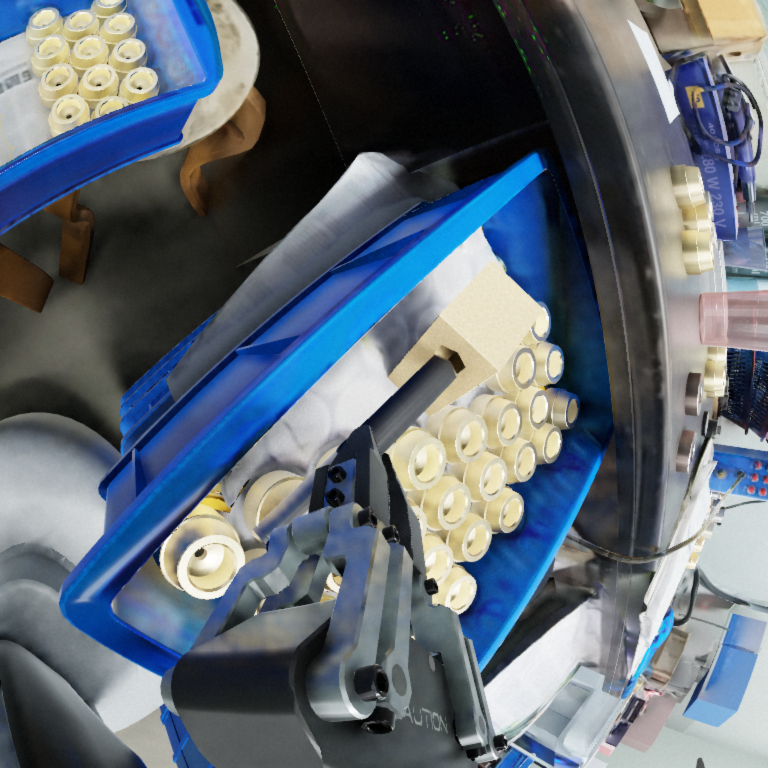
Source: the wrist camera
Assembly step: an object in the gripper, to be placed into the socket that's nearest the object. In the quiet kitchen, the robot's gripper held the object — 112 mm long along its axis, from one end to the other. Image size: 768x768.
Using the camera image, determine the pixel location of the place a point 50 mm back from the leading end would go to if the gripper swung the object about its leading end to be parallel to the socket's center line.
(377, 444)
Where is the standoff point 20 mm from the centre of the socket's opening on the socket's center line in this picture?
(425, 388)
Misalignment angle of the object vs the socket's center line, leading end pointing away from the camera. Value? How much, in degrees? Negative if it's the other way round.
1
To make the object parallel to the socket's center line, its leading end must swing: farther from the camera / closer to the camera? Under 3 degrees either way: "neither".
neither
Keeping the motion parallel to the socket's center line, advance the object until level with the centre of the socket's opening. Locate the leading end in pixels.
(449, 361)
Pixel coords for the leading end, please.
(444, 366)
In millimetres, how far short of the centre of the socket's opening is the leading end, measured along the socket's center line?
4 mm
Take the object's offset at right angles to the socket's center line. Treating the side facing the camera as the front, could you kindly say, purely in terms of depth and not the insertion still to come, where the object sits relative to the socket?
Behind it
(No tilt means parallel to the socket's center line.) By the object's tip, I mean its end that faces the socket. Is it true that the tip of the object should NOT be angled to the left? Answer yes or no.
no
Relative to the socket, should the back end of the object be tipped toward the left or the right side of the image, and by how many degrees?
Toward the right side, 4 degrees
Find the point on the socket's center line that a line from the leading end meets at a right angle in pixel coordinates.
(445, 365)
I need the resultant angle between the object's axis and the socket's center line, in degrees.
4 degrees
